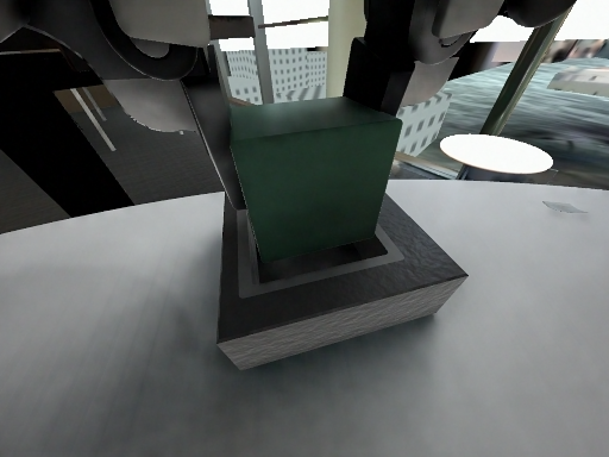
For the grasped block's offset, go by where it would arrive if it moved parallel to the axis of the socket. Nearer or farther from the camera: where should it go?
nearer
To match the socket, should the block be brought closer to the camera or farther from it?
Closer
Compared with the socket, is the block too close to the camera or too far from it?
Too far
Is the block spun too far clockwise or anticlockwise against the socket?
anticlockwise
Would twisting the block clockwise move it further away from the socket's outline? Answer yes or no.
No
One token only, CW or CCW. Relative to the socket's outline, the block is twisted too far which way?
CCW
